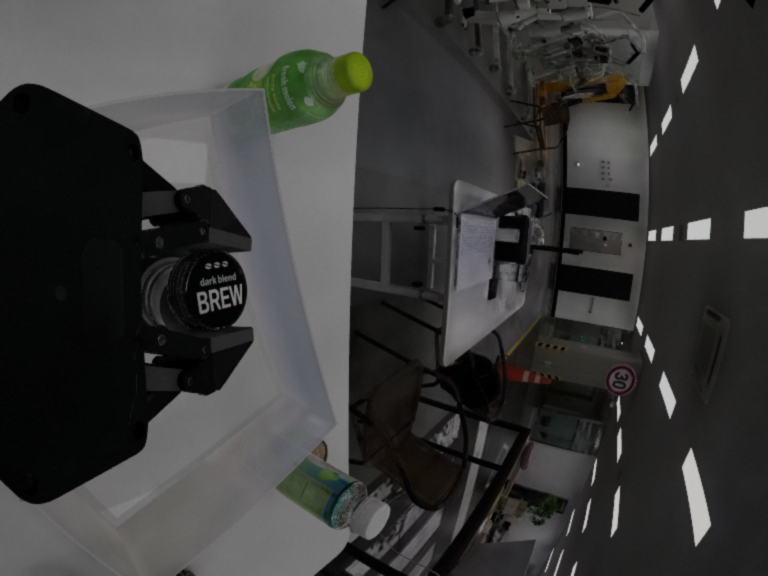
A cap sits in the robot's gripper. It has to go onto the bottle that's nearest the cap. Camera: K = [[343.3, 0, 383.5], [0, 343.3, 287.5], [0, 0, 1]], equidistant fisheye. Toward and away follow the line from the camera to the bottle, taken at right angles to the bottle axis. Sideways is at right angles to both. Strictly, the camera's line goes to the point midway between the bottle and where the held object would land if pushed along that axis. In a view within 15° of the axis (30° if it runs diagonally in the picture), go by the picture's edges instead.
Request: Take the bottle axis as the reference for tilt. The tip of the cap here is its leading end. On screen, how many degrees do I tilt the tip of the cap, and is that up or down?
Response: 11°, up

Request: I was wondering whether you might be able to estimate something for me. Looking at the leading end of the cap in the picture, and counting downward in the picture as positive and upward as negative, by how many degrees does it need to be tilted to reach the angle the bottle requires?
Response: -11°

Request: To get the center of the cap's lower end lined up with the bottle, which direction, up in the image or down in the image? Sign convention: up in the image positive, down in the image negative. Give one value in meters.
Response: -0.0080

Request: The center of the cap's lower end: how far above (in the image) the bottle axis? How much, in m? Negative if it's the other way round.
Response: +0.0080

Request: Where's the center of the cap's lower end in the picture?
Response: (198, 290)

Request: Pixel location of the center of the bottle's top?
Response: (189, 304)

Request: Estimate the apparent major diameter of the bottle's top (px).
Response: 66 px

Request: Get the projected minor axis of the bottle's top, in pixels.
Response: 56 px

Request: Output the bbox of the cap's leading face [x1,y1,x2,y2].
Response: [165, 251, 228, 329]

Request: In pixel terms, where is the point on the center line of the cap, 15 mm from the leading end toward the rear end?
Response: (215, 289)

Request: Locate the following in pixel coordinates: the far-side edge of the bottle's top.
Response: (215, 314)

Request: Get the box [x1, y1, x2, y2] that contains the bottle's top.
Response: [160, 271, 217, 335]

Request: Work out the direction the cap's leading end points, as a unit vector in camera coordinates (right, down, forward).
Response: [-0.89, 0.02, 0.46]

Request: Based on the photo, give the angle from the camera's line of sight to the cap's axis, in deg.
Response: 32°

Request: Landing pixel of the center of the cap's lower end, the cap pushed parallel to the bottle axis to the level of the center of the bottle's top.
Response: (192, 288)
